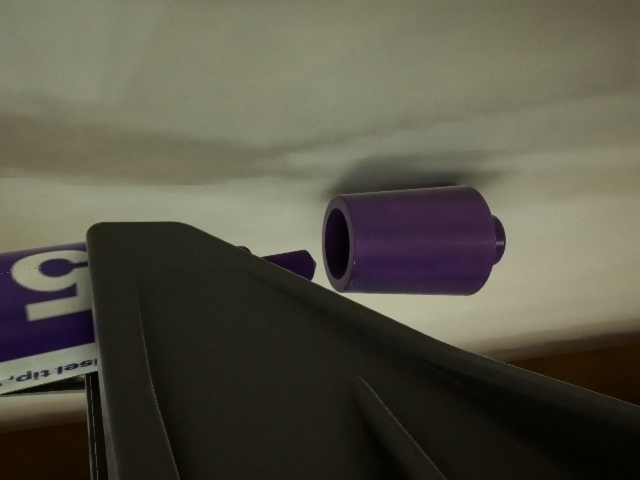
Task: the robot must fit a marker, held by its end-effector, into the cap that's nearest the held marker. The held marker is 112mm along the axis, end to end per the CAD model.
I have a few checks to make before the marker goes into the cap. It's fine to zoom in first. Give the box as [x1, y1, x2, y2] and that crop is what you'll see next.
[240, 130, 450, 340]
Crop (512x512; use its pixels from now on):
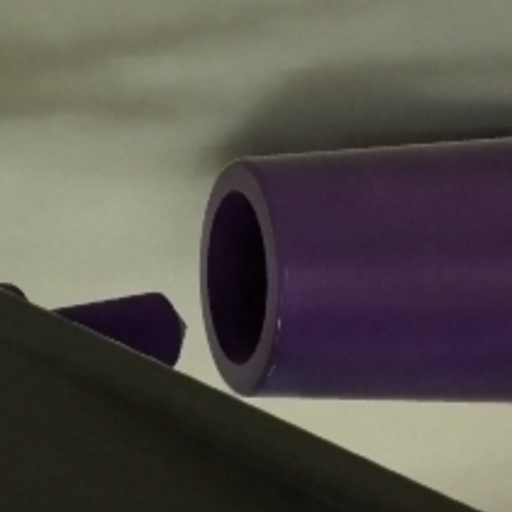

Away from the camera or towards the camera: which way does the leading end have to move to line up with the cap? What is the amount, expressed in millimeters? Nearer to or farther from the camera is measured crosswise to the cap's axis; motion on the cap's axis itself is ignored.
Away, 0.2 mm

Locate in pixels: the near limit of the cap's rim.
(267, 275)

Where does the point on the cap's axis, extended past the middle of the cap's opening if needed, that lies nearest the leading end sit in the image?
(185, 279)

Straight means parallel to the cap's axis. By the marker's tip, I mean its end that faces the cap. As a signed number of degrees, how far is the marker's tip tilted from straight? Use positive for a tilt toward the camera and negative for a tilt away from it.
-12.7°

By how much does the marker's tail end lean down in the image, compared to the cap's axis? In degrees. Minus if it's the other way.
+7.0

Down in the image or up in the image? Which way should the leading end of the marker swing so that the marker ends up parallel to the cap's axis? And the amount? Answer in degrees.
Down, 7.0°

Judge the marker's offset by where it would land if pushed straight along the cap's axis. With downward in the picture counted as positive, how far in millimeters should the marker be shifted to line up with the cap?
-3.0 mm

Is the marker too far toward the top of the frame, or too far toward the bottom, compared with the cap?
Too far toward the bottom

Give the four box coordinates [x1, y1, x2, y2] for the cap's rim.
[207, 190, 267, 365]

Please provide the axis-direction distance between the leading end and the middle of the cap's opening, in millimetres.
3.4 mm

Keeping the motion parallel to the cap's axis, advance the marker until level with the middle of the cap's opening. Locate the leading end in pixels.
(237, 324)

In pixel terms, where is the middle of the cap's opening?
(235, 277)
